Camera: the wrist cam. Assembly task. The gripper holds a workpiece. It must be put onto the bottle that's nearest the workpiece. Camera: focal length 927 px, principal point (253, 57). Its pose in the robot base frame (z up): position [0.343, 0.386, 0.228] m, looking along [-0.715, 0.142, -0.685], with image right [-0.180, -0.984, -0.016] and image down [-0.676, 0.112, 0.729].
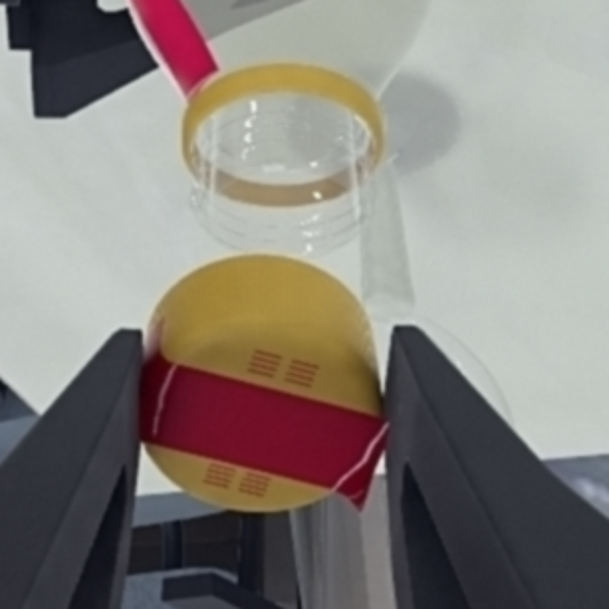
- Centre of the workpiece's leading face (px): (259, 351)
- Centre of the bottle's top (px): (284, 217)
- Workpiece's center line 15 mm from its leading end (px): (259, 439)
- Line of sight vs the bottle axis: 56.6°
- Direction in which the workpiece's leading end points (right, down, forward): [0.01, -0.37, 0.93]
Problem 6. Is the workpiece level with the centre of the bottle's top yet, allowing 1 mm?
No
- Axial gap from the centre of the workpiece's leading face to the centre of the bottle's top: 20.4 mm
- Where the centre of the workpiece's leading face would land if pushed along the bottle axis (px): (261, 218)
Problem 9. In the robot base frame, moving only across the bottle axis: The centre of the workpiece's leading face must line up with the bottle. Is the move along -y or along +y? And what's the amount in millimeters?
-y, 3.3 mm
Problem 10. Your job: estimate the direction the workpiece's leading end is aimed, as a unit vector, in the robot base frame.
[-0.41, 0.08, -0.91]
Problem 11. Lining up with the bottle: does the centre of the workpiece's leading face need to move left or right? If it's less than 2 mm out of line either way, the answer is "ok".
Right
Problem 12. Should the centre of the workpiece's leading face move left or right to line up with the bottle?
Right
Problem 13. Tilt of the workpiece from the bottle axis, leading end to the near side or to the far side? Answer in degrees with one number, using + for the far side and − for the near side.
24.9
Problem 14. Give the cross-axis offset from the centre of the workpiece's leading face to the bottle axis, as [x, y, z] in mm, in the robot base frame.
[-0.3, -3.3, 0.0]
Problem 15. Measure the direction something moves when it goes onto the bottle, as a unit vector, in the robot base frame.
[0.00, 0.00, -1.00]
